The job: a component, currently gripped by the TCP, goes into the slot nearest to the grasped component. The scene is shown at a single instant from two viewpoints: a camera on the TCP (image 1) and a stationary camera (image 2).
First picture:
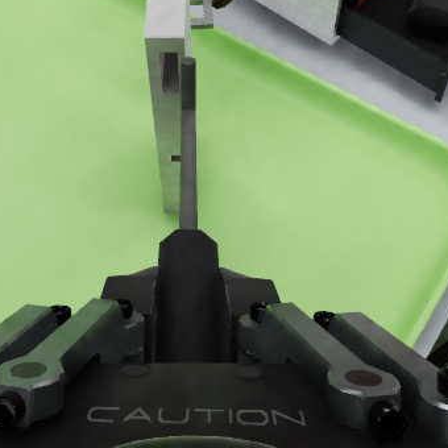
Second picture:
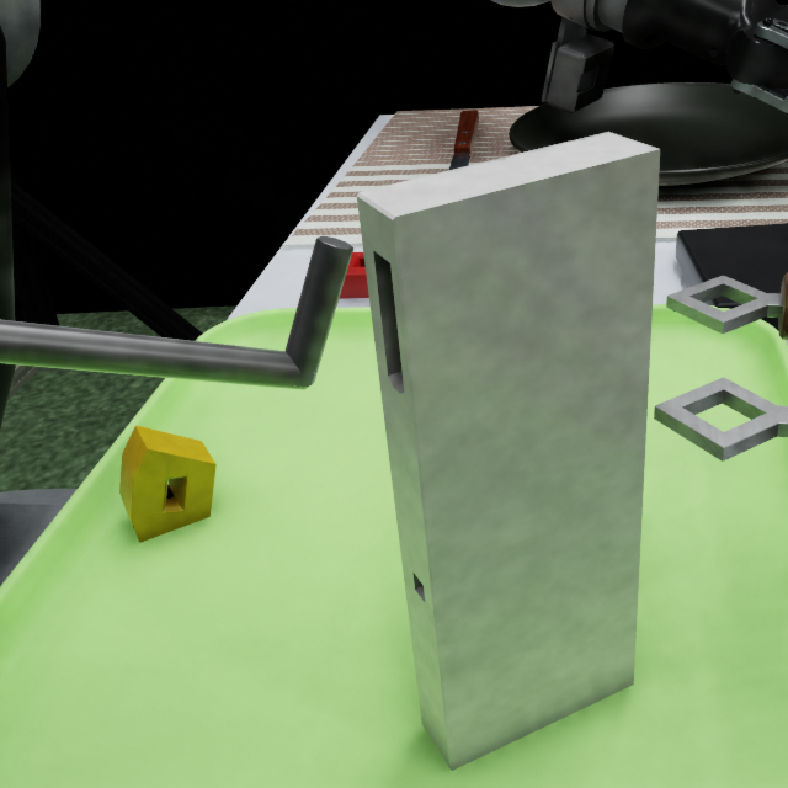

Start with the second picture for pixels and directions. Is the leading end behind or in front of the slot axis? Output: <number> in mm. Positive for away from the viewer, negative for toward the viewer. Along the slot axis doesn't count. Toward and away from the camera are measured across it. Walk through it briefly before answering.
The second picture: leading end at (329, 318), slot at (389, 326)
The first picture: leading end at (188, 86), slot at (169, 73)
Let g be the gap along the axis, d the offset away from the second picture's camera, and s the offset downward in the second picture
s ≈ -4.5 mm
In the second picture it looks 9.6 mm out along the axis: 0.94 g + 0.33 d = 9.6
In the first picture it looks 7.8 mm across the axis (right is positive): -0.85 d + 0.53 s = 7.8
Solving: g = 14.4 mm, d = -12.0 mm
=> -12.0
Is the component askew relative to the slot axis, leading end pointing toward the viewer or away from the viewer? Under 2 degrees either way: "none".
Away
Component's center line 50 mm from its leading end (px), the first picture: (188, 152)
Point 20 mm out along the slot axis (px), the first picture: (168, 111)
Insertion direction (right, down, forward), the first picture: [0.04, -0.77, 0.63]
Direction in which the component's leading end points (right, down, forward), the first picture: [0.03, -0.44, 0.90]
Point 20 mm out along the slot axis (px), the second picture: (291, 355)
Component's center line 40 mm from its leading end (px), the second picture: (95, 286)
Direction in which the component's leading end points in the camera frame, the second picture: [0.85, 0.08, 0.52]
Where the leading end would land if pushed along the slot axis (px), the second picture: (403, 296)
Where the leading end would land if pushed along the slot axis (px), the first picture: (189, 59)
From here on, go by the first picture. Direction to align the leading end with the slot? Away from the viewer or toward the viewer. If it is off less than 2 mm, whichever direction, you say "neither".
Away
